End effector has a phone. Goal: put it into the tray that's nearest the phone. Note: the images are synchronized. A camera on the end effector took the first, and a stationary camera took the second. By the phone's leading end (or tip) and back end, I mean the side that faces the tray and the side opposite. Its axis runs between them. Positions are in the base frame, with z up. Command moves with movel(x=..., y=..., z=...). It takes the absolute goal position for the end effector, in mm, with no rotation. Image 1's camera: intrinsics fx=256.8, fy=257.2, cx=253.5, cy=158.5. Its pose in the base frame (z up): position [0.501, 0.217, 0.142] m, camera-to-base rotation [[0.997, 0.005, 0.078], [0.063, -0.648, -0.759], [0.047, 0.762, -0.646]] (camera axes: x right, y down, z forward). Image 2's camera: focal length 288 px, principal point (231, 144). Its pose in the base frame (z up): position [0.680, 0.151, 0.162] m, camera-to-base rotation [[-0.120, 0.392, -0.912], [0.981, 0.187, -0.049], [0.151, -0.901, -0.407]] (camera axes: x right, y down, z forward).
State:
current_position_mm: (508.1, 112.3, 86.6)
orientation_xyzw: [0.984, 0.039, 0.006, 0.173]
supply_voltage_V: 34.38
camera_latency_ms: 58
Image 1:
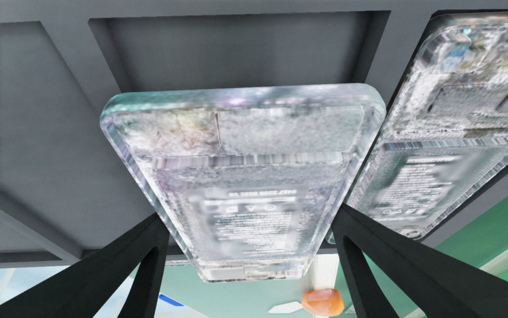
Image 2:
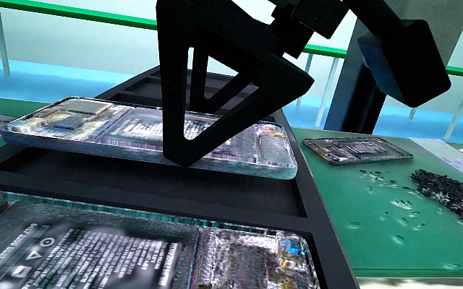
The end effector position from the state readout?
(508.1, 112.3, 86.6)
